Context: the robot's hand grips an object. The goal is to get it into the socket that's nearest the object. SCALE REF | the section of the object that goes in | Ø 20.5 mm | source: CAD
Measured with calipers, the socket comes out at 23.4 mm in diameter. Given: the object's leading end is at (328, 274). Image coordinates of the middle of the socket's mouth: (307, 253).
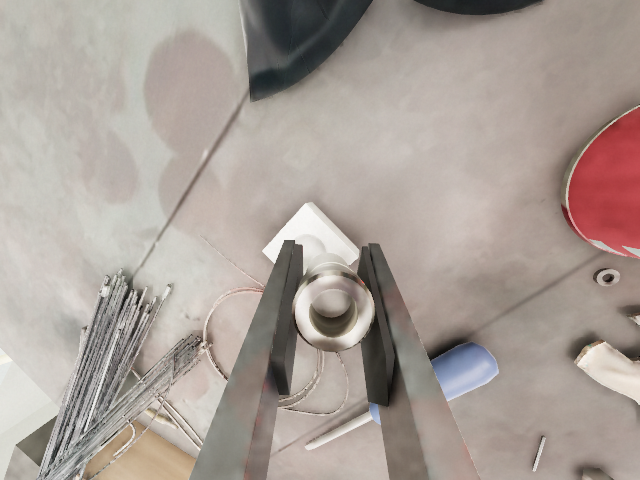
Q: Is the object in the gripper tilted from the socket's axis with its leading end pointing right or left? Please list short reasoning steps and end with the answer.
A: Leading end at (328, 274)
30 mm back along its center line: (331, 294)
If it were straight, that would be at (311, 308)
The difference has a component of 19.2 px right
At about 3.0 px/mm, that's 19.2 / 3.0 = 6.4 mm
Its rear end leans asin(6.4 / 30) = 12° that way, so its leading end points left
Answer: left

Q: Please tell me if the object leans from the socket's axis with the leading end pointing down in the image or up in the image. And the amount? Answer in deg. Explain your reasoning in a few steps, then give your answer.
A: Leading end at (328, 274)
30 mm back along its center line: (331, 294)
If it were straight, that would be at (311, 308)
The difference has a component of 13.9 px up in the image
At about 2.77 px/mm, that's 13.9 / 2.77 = 5.0 mm
Its rear end leans asin(5.0 / 30) = 10° that way, so its leading end points down in the image
Answer: 10° down

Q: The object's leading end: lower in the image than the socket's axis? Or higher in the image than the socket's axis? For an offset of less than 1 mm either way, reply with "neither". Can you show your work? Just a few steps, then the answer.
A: Leading end at (328, 274), socket at (307, 253)
Gap along the axis ≈ 23.2 mm
Pushed straight in, it lands at (335, 259)
Its miss has a component of 4.2 px down in the image
Scale that way ≈ 1.63 px/mm
Offset = 4.2 / 1.63 = 2.6 mm
Answer: lower
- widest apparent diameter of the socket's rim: 39 px
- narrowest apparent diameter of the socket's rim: 36 px
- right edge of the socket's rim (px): (326, 254)
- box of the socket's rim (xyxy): [288, 234, 326, 271]
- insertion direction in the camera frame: [0.22, -0.22, 0.95]
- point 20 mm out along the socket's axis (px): (296, 264)
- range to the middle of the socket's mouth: 12.2 cm
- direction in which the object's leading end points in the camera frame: [0.00, -0.05, 1.00]
